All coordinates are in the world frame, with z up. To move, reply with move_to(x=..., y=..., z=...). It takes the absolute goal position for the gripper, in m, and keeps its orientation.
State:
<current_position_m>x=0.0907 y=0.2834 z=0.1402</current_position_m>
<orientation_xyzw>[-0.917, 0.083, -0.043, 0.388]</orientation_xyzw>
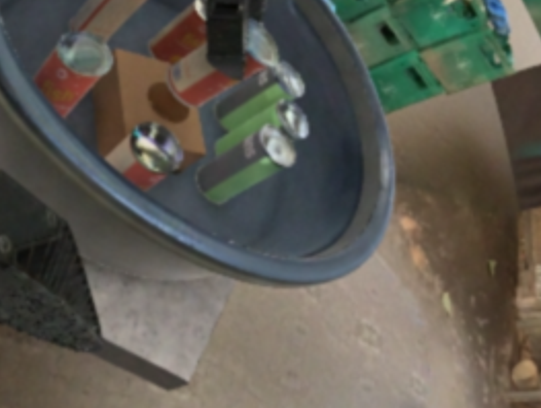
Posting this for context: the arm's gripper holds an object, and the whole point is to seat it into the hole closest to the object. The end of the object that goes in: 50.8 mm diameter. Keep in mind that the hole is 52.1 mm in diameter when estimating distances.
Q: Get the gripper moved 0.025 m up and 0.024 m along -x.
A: move_to(x=0.0667, y=0.2834, z=0.1652)
